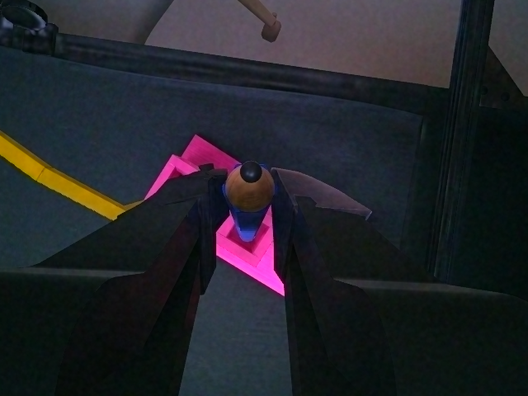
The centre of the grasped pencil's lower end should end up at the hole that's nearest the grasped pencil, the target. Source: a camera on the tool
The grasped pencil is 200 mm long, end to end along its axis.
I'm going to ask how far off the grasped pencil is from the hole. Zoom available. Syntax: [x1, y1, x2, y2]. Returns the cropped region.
[200, 180, 300, 280]
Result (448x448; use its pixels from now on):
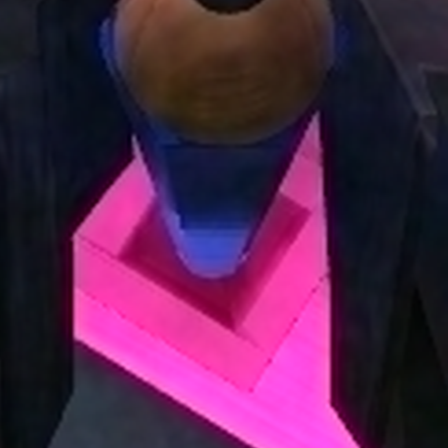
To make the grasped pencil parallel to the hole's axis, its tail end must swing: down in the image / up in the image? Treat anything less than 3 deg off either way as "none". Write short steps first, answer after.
Leading end at [213, 241]
50 mm back along its center line: [214, 220]
If it were straight, that would be at [233, 303]
The difference has a component of 82.2 px up in the image
At about 8.55 px/mm, that's 82.2 / 8.55 = 9.6 mm
Its tail end leans asin(9.6 / 50) = 11° that way, so its leading end points down in the image
Answer: down
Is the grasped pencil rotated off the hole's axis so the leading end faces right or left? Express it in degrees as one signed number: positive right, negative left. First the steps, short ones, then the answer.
Leading end at [213, 241]
50 mm back along its center line: [214, 220]
If it were straight, that would be at [233, 303]
The difference has a component of 18.3 px left
At about 8.53 px/mm, that's 18.3 / 8.53 = 2.1 mm
Its tail end leans asin(2.1 / 50) = 2° that way, so its leading end points right
Answer: 2
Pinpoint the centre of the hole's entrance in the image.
[213, 235]
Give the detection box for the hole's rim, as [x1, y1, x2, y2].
[119, 141, 307, 329]
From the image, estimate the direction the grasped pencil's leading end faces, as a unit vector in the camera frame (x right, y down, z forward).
[-0.04, 0.14, 0.99]
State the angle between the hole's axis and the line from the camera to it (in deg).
8
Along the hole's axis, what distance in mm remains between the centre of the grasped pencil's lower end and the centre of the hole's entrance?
Can't tell exactly when looking along the axis: roughly 0 to 7 mm. A look from the side would settle it.
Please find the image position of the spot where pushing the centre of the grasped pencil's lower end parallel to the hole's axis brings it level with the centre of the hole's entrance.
[212, 239]
